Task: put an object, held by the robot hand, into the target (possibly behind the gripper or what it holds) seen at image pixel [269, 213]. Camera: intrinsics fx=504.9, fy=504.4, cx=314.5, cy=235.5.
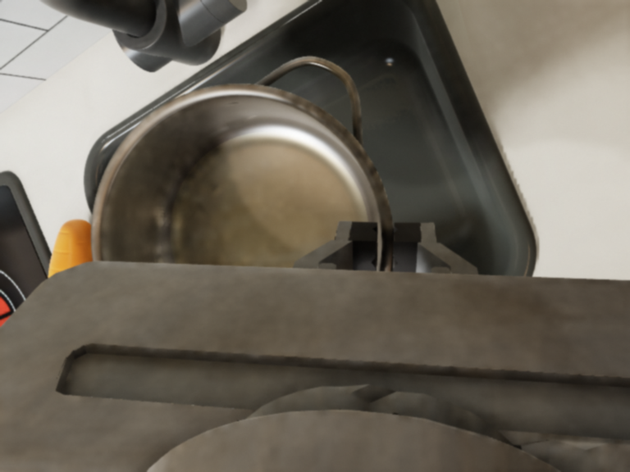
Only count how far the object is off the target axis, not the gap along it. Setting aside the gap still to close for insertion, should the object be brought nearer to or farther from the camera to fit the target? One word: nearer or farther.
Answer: farther
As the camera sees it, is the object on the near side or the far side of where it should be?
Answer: the near side
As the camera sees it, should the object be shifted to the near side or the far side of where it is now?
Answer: the far side
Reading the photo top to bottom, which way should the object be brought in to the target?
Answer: Toward the top
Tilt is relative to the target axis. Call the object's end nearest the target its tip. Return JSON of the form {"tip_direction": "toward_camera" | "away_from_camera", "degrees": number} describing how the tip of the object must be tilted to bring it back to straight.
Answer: {"tip_direction": "toward_camera", "degrees": 14}
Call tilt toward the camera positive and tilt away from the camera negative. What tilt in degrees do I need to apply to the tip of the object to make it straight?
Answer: +14°
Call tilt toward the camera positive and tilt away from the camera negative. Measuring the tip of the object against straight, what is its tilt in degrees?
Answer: -14°
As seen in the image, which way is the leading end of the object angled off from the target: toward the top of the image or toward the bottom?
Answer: bottom
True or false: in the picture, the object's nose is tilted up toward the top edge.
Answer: False
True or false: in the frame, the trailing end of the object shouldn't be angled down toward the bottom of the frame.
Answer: False
